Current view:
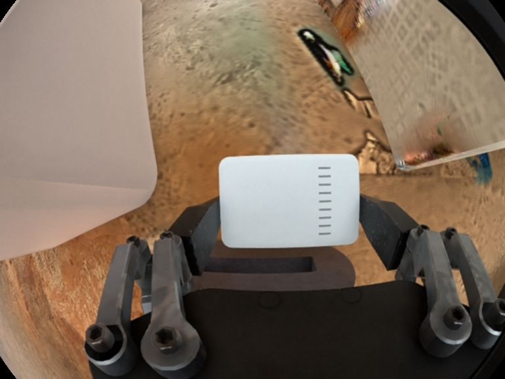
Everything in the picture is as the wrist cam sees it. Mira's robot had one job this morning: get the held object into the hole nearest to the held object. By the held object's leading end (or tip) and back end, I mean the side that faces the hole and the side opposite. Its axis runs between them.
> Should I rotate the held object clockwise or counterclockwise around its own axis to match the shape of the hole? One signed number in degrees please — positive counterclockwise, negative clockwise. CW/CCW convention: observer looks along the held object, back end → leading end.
-1

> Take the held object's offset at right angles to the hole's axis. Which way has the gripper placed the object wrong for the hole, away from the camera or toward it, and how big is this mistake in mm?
Toward the camera, 8.4 mm.

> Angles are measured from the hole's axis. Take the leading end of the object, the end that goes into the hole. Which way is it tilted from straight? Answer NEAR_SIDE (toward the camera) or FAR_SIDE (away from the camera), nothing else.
NEAR_SIDE

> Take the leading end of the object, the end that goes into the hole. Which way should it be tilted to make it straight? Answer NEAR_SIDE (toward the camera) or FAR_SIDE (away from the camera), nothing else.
FAR_SIDE

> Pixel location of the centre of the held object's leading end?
(290, 243)

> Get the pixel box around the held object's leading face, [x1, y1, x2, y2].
[224, 236, 355, 248]

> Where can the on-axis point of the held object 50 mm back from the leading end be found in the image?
(289, 159)

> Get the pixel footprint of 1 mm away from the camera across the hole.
0.7

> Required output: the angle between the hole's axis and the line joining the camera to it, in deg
64 degrees

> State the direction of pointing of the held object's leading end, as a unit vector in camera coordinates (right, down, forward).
[0.03, 1.00, 0.03]

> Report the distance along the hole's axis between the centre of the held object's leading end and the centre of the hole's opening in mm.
18.2 mm

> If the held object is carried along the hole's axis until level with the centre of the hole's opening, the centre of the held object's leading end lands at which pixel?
(290, 269)

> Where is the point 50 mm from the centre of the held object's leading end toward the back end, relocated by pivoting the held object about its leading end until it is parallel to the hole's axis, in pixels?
(287, 159)
